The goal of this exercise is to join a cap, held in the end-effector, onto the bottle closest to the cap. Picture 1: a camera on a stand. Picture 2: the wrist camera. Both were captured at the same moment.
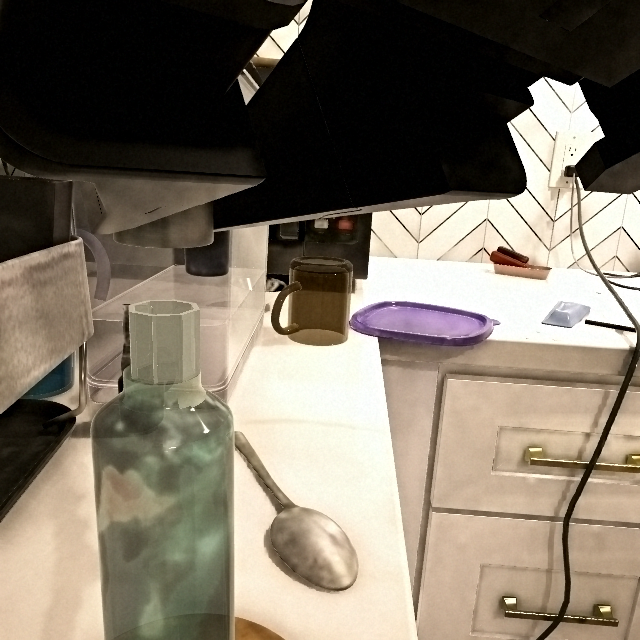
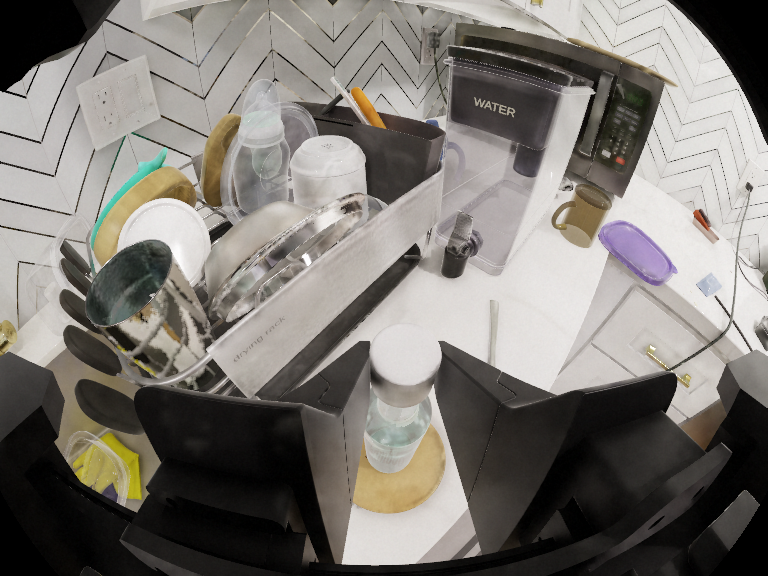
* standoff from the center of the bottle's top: 17 mm
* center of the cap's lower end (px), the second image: [401, 378]
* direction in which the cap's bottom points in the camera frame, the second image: [-0.01, 0.66, 0.75]
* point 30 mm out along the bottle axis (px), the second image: [407, 354]
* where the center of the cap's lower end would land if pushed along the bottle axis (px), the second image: [398, 395]
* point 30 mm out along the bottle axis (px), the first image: [161, 184]
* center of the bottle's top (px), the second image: [400, 389]
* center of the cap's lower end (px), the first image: [164, 240]
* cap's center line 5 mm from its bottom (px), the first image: [164, 219]
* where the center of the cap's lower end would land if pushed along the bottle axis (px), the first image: [166, 310]
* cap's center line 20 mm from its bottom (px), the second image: [405, 352]
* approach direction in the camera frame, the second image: [-0.02, 0.67, 0.74]
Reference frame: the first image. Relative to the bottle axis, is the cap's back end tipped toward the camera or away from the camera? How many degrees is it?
toward, 1 deg
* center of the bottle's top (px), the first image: [164, 307]
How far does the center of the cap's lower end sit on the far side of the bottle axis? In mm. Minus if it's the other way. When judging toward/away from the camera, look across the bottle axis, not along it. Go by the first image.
-3
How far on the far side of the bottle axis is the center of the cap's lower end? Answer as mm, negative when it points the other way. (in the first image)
-3
